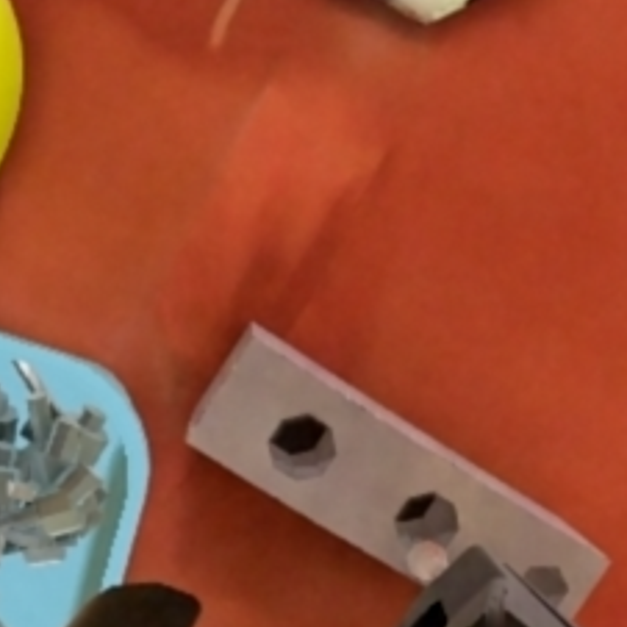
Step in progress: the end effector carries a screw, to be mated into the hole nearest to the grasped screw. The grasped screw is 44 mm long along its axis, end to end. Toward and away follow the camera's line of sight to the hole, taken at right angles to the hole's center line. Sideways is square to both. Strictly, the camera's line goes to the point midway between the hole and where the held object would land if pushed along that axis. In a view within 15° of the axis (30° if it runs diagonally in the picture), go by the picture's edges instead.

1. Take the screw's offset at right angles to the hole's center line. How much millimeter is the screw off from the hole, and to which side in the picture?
4 mm to the left
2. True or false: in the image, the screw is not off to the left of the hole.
False
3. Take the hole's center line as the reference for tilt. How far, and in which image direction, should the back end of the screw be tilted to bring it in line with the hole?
5° to the left
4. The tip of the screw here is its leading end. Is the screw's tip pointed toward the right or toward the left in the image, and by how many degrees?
Toward the left, 5°
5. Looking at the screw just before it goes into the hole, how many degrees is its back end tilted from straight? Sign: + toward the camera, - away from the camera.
+6°
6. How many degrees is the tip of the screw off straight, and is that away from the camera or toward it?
6°, away from the camera
